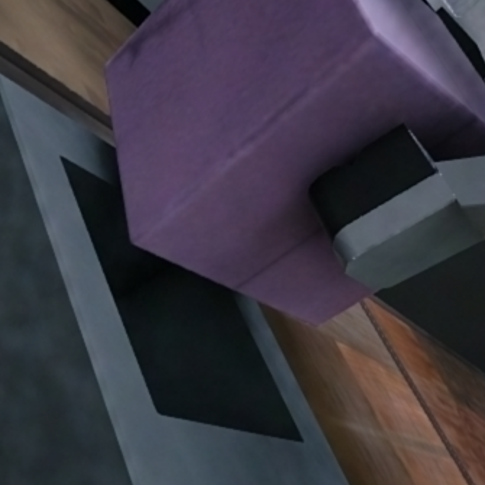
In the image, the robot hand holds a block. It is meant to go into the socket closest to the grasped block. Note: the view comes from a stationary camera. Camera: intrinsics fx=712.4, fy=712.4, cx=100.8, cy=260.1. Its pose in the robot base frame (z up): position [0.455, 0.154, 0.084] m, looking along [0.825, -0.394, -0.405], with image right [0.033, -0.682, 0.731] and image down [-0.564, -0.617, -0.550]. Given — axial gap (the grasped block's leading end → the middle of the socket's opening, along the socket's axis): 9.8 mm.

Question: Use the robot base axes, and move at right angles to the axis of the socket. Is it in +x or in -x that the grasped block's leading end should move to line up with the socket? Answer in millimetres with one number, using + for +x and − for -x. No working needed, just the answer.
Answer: -25.5
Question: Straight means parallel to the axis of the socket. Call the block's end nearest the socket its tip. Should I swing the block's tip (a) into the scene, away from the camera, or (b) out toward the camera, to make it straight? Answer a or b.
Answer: b
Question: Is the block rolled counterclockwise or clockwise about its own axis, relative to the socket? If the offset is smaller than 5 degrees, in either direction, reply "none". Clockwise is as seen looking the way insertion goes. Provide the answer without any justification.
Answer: Clockwise
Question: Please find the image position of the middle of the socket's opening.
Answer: [186, 304]
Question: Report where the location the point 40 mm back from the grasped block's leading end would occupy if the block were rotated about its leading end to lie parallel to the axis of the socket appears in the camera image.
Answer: [380, 67]
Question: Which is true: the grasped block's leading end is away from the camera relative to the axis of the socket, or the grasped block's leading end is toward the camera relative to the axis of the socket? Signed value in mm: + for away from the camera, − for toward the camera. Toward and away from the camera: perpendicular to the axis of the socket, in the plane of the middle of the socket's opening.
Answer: 20.9
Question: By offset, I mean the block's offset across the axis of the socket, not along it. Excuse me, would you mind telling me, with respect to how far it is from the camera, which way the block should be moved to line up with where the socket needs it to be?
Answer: Nearer the camera
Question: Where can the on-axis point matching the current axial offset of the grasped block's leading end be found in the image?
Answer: [229, 275]
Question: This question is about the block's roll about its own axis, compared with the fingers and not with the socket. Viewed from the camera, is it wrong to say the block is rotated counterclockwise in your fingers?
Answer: Yes
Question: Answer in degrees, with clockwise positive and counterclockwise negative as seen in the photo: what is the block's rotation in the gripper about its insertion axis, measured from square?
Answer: +11.9°
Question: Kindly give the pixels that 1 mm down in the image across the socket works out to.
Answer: 5.5
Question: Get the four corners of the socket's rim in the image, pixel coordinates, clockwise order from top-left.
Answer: [58, 154], [204, 238], [304, 443], [157, 414]
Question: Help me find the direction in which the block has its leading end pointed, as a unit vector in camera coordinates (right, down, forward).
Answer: [-0.61, 0.54, 0.58]
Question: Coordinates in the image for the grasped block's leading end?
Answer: [207, 195]
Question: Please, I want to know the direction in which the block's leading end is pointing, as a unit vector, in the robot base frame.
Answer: [0.15, -0.14, -0.98]
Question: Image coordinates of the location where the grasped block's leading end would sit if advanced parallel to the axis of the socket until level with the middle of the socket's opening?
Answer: [170, 223]
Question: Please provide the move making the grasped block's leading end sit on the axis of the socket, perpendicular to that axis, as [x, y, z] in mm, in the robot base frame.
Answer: [-25.5, -2.7, 0.0]
